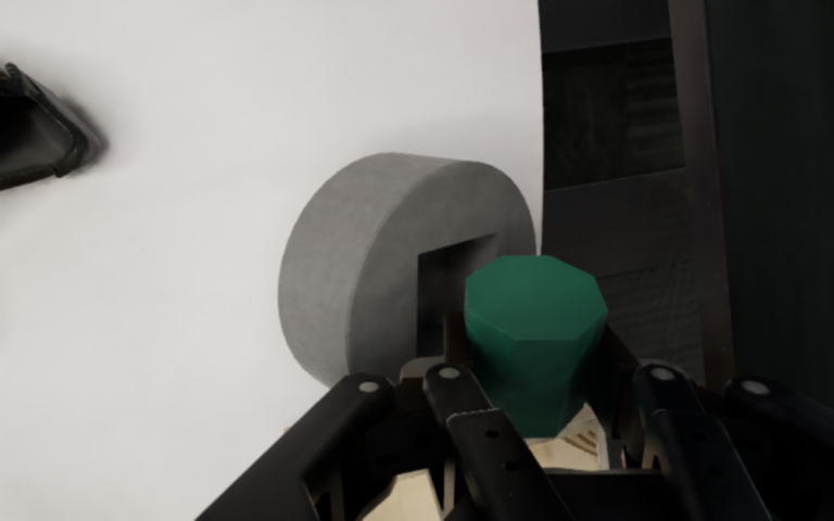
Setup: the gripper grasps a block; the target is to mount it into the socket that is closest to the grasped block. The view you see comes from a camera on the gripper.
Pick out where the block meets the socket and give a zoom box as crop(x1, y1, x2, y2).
crop(320, 170, 600, 450)
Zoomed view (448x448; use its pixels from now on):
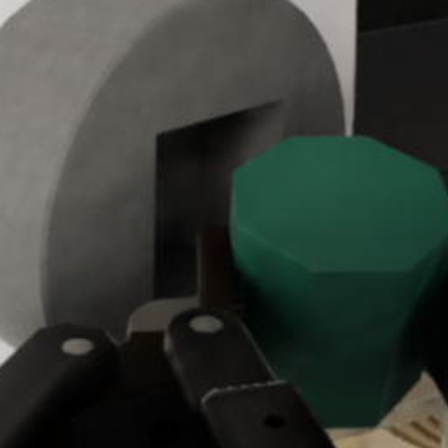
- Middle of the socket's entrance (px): [221, 210]
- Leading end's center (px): [253, 233]
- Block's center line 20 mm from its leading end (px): [335, 283]
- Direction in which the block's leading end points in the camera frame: [-0.69, -0.40, 0.60]
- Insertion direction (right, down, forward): [-0.69, -0.22, 0.69]
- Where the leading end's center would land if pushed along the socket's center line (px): [217, 219]
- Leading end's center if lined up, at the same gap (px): [257, 223]
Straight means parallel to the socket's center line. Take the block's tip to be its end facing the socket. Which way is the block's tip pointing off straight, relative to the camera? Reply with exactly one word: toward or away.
toward
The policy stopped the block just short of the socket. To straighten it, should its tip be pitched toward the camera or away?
Its tip should be pitched away from the camera.
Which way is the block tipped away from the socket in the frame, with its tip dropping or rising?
rising
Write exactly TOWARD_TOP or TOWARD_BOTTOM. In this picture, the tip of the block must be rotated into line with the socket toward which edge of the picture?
TOWARD_BOTTOM
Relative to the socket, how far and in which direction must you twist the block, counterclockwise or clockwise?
Twist it 13° clockwise.
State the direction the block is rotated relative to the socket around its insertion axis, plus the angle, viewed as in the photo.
counterclockwise, 13°
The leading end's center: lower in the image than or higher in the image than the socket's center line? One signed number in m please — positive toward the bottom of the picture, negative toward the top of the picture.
0.0022
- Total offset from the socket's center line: 0.0022 m
